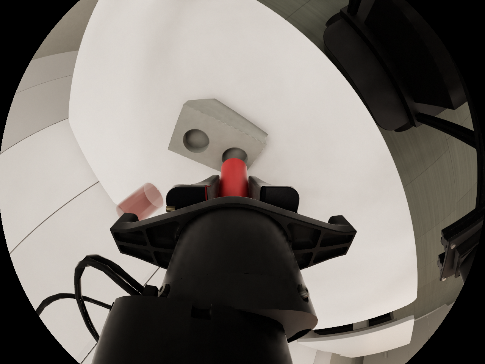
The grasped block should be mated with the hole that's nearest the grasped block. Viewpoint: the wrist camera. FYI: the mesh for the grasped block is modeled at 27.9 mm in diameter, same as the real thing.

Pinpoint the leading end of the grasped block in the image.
(234, 168)

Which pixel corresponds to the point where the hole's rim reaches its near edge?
(235, 147)

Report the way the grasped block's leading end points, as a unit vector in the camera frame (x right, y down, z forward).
[-0.03, -0.66, 0.75]

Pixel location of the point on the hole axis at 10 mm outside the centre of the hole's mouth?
(234, 163)

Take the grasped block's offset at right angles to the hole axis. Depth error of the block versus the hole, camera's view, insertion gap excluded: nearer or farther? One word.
farther

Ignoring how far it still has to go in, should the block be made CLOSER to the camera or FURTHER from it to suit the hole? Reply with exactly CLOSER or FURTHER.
CLOSER

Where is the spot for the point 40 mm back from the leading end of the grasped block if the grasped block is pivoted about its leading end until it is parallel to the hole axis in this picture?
(232, 194)

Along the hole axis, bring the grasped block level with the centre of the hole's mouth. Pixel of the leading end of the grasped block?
(234, 163)

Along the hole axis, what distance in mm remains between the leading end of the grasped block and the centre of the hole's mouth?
9.3 mm

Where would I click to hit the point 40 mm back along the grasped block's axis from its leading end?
(233, 194)

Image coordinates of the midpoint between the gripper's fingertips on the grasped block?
(233, 186)

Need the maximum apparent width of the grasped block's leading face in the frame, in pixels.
26 px

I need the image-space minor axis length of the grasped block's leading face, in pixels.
21 px

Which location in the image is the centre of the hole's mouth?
(234, 158)
